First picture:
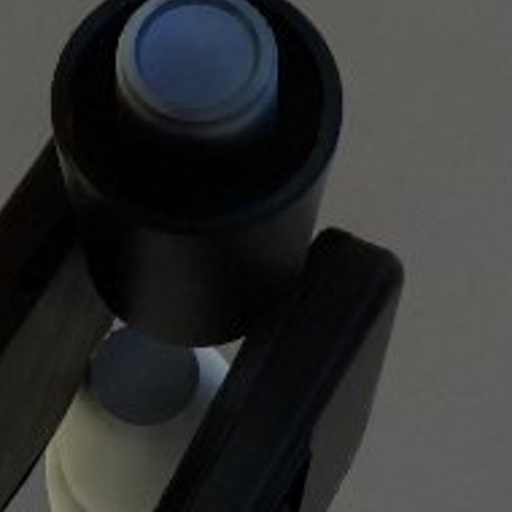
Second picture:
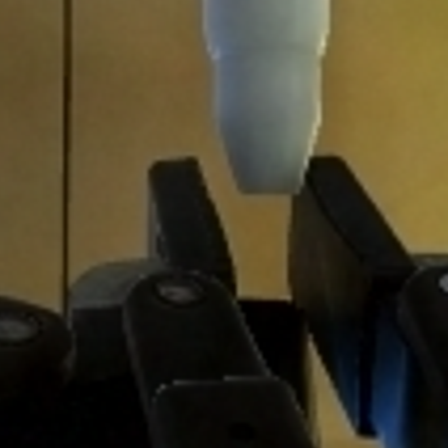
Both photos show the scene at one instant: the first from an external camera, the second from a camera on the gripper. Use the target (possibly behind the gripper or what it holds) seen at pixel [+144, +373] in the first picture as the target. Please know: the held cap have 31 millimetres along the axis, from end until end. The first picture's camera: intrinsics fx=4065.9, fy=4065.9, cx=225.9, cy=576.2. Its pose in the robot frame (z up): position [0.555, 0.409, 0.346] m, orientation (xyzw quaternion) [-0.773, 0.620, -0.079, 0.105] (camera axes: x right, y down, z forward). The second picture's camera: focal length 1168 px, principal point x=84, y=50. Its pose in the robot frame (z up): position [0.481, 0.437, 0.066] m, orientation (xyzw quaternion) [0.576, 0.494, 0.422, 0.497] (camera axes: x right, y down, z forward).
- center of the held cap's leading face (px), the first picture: x=195, y=250
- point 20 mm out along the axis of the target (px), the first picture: x=136, y=284
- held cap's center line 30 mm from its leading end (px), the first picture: x=197, y=55
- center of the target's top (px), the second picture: x=269, y=194
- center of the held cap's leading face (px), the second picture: x=250, y=305
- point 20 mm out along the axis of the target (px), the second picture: x=272, y=345
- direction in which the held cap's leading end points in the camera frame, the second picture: [-0.01, -1.00, 0.07]
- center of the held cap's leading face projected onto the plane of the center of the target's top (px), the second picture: x=248, y=195
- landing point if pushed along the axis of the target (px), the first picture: x=198, y=320
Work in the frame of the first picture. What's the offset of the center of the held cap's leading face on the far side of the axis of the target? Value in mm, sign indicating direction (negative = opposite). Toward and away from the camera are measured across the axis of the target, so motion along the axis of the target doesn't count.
3.9
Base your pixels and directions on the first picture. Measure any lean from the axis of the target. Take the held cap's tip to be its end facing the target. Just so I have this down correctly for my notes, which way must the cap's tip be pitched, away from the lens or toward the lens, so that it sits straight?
Away
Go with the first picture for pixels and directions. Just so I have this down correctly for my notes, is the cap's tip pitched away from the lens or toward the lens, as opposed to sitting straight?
Toward
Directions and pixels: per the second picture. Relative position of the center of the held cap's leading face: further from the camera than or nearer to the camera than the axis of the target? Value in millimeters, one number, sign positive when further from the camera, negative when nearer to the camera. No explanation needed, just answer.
4.9
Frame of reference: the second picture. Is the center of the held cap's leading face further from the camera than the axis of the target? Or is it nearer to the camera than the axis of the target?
further
